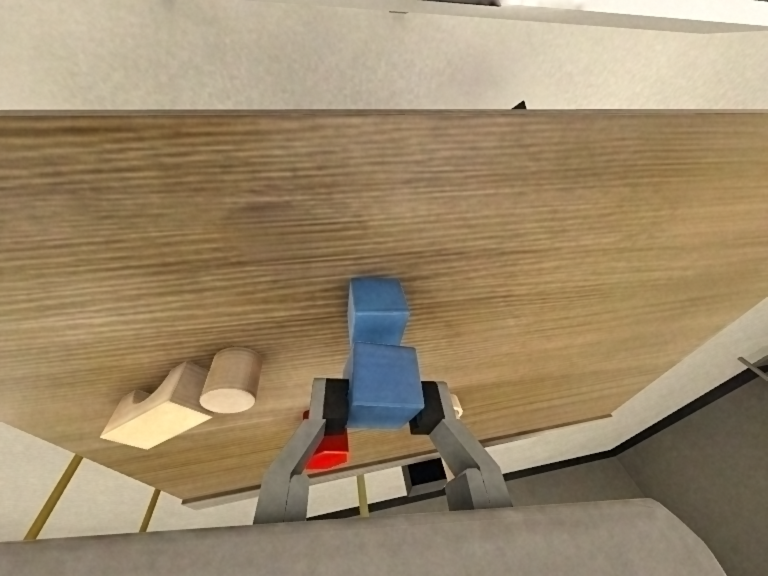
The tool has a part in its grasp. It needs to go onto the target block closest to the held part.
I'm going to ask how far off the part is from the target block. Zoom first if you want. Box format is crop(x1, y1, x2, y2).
crop(310, 280, 470, 440)
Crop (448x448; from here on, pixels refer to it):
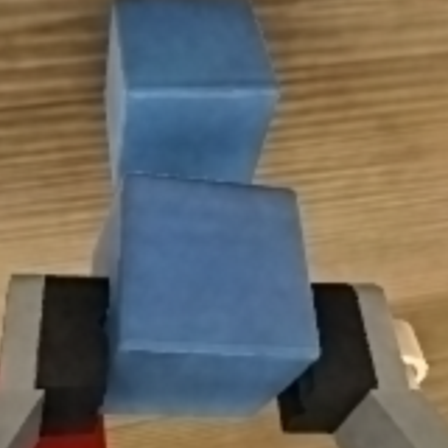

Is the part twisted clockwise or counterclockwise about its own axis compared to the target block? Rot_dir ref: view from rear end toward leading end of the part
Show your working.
Across its leading end, its midline runs from (106, 210) to (269, 226)
Matched to the target block, that would run from (104, 216) to (272, 221)
So it's rolled about 8° clockwise
Answer: Clockwise

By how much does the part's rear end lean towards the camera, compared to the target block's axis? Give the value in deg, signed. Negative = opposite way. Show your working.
If it were straight, the part would be seen about 57° from end-on
It's seen about 61° from end-on
Its rear end leans 61 - 57 = 4° farther from the camera, so its leading end points closer to the camera
Answer: -4

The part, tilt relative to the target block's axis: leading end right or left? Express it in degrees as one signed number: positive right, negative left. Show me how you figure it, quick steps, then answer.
Leading end at (190, 219)
20 mm back along its center line: (196, 335)
If it were straight, that would be at (211, 329)
The difference has a component of 16.2 px left
At about 6.5 px/mm, that's 16.2 / 6.5 = 2.5 mm
Its rear end leans asin(2.5 / 20) = 7° that way, so its leading end points right
Answer: 7

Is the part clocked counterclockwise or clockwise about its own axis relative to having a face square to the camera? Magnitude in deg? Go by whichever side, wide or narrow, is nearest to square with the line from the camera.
18° clockwise

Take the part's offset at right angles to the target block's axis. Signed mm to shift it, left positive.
-3.4 mm

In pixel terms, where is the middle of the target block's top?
(195, 147)

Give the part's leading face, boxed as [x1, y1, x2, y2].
[90, 165, 298, 262]

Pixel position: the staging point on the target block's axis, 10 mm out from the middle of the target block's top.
(204, 190)

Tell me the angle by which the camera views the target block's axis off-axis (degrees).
52

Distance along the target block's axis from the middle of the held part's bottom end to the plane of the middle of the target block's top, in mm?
15.2 mm

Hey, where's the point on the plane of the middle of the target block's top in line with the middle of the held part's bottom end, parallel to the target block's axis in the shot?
(177, 150)
